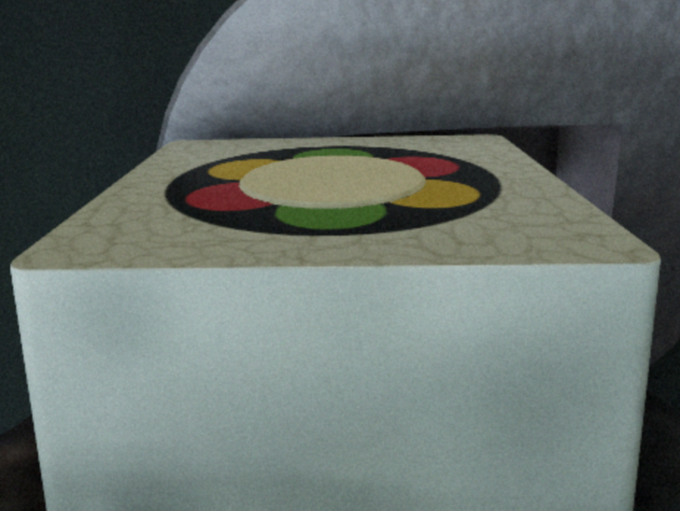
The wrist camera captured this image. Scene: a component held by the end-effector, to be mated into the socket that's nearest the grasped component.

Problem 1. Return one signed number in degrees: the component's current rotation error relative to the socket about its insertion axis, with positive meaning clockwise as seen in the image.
2
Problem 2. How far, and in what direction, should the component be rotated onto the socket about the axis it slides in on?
2 degrees counterclockwise
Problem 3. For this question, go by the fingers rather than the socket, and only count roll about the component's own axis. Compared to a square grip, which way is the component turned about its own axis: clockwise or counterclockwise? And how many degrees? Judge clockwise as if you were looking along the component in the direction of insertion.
1 degree clockwise
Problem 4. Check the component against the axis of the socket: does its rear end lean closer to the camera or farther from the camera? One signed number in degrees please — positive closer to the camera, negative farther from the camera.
+9
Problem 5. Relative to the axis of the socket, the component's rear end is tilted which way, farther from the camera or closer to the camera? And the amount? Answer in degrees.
9 degrees closer
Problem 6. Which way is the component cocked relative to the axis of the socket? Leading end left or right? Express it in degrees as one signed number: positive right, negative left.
-3
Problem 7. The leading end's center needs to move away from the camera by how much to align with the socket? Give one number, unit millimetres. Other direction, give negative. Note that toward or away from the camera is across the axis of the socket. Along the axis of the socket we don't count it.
+4.0
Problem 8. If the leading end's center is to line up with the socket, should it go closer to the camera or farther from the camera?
Farther
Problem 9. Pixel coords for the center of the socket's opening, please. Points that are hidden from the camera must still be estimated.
(442, 224)
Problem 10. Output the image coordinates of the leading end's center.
(335, 225)
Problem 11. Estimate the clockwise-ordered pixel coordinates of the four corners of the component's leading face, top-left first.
(171, 140), (500, 134), (492, 305), (184, 308)
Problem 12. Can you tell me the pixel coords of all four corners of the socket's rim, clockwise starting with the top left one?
(269, 138), (623, 120), (601, 304), (289, 312)
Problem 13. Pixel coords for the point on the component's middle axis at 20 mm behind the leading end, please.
(334, 301)
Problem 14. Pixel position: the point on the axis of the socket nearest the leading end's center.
(447, 244)
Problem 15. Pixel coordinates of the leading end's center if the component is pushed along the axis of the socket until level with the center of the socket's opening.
(336, 206)
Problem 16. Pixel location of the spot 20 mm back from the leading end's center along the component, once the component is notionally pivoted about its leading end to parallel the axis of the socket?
(328, 332)
